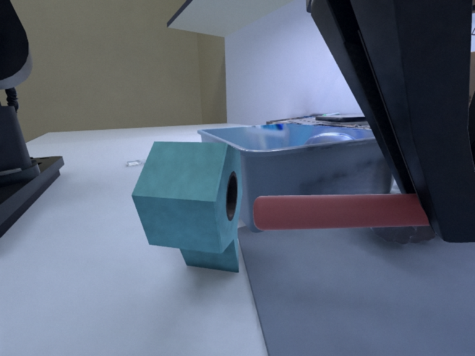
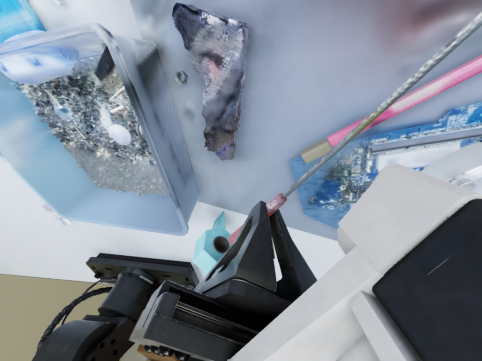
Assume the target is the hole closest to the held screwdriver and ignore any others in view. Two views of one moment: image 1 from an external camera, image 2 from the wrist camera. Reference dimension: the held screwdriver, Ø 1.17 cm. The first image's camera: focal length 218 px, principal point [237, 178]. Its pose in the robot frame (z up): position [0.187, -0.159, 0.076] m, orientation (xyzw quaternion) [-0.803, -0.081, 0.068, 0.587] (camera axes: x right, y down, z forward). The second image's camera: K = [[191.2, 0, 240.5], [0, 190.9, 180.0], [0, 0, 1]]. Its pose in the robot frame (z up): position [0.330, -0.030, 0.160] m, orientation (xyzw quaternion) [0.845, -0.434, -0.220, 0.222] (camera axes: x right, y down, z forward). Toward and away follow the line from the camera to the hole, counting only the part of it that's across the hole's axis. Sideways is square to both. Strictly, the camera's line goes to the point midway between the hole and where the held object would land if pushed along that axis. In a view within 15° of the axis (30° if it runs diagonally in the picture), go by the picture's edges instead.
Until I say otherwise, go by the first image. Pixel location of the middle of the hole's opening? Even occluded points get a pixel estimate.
[232, 195]
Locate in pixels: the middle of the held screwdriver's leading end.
[254, 213]
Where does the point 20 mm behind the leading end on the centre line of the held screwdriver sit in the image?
[314, 212]
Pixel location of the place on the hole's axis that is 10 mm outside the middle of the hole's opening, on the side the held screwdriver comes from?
[258, 197]
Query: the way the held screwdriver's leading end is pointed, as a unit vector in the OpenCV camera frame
[-0.98, 0.05, 0.19]
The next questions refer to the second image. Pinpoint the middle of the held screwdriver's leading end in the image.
[232, 241]
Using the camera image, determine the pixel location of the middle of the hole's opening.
[221, 244]
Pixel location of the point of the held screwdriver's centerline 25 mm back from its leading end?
[244, 230]
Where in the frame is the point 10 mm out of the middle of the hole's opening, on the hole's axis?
[226, 240]
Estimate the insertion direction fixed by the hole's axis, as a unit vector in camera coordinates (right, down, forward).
[-0.53, 0.64, 0.56]
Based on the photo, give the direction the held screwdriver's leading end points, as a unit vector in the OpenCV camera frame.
[-0.48, 0.60, 0.64]
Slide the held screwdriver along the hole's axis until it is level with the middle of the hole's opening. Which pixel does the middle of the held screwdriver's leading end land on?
[228, 245]
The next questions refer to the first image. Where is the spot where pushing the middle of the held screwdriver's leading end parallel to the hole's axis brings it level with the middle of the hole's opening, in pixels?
[228, 211]
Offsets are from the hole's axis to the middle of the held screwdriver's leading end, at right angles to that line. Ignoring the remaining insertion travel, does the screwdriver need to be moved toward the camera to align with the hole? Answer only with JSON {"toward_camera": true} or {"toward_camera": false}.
{"toward_camera": false}
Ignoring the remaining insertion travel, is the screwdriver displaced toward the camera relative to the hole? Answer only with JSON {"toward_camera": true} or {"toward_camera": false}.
{"toward_camera": true}
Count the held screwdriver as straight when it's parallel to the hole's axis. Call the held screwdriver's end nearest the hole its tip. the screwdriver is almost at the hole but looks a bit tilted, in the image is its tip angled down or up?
its tip is angled down.
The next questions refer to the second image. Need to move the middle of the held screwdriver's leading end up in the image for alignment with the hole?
Yes
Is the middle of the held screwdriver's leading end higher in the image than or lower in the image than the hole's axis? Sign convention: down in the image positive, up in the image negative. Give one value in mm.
5
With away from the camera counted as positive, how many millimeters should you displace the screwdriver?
-6 mm
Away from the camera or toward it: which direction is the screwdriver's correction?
Toward the camera.
